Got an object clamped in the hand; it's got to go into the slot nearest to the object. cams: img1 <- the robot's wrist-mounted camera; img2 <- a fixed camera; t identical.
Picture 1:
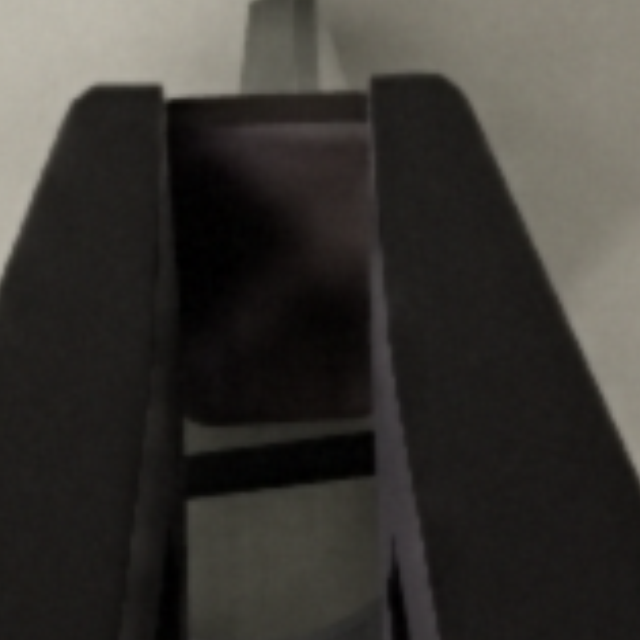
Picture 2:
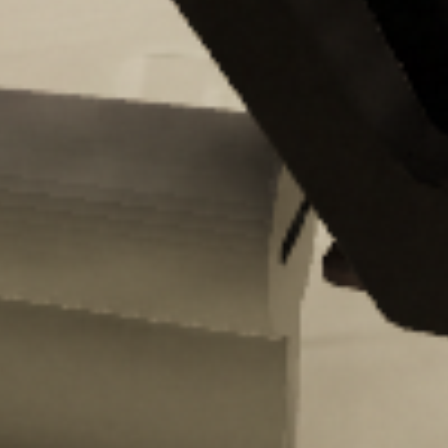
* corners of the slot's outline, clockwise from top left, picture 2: (309, 185), (309, 210), (280, 274), (280, 248)

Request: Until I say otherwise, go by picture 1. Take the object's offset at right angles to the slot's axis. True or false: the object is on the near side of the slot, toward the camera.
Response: True
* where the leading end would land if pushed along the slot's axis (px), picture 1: (304, 463)
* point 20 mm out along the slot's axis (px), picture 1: (133, 151)
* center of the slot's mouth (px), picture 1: (264, 466)

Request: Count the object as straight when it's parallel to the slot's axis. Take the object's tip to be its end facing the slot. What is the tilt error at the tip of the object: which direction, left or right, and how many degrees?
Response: Left, 9°

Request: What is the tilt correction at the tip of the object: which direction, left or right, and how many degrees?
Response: Right, 9°

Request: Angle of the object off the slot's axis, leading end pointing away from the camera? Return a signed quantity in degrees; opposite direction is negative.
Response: 9

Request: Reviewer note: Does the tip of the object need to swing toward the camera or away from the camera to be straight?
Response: The tip needs to swing 9° toward the camera.
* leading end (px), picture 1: (282, 410)
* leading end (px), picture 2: (335, 245)
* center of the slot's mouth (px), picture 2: (295, 228)
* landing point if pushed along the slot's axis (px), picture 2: (290, 239)
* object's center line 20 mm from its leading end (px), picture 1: (259, 112)

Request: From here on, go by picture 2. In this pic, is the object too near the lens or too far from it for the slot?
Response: Too near

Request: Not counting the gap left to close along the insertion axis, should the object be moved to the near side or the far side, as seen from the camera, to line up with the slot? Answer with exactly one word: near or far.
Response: far
